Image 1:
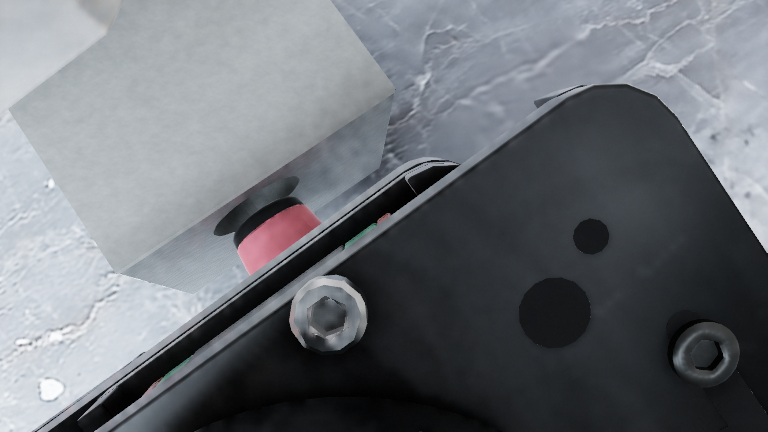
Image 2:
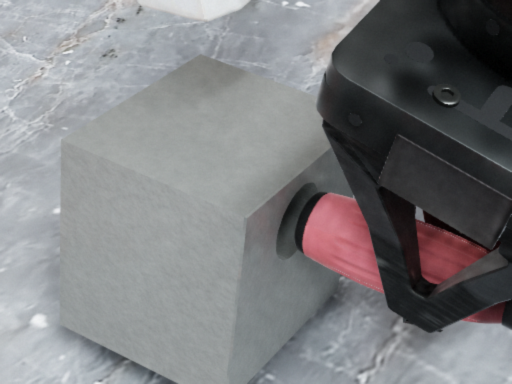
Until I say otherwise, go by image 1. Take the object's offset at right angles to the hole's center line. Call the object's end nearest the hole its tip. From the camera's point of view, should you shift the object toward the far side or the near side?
The far side

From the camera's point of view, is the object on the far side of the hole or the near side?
The near side

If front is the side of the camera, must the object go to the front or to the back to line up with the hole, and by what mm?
To the back, 2.1 mm.
